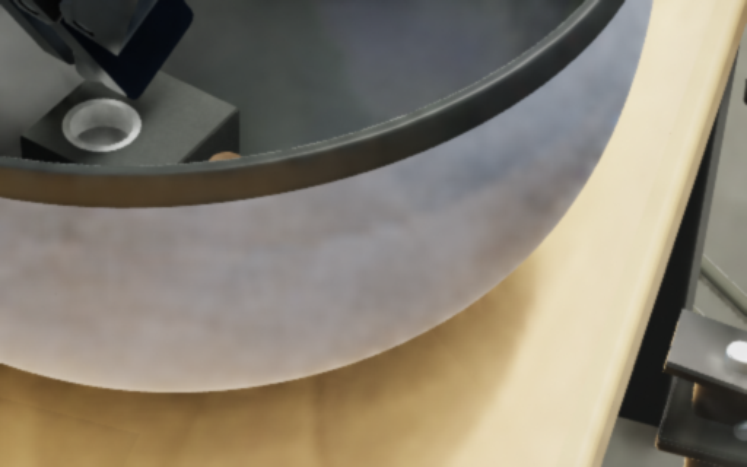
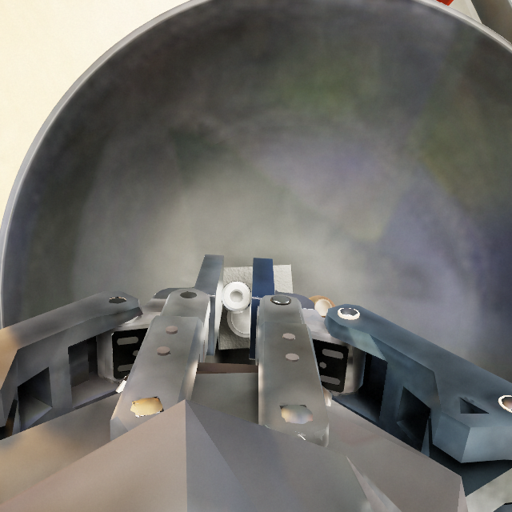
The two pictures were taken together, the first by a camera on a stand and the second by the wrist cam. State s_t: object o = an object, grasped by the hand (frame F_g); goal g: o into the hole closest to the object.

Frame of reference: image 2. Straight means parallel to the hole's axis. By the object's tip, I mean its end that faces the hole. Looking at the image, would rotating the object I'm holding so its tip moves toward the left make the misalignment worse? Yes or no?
No
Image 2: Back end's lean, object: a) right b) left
b
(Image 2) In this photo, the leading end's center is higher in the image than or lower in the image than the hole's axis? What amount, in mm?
Higher, 6.5 mm
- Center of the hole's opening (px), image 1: x=101, y=124
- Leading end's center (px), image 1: x=103, y=65
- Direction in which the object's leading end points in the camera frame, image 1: [0.02, 0.74, 0.67]
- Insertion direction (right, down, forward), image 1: [-0.04, 0.71, 0.70]
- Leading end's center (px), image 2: x=236, y=298
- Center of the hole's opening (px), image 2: x=247, y=317
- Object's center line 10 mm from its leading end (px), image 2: x=236, y=296
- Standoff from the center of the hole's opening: 8.5 mm
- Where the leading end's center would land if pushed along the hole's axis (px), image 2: x=234, y=300
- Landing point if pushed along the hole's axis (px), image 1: x=105, y=97
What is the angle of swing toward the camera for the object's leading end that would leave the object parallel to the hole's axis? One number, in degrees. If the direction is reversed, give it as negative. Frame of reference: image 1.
-2.9
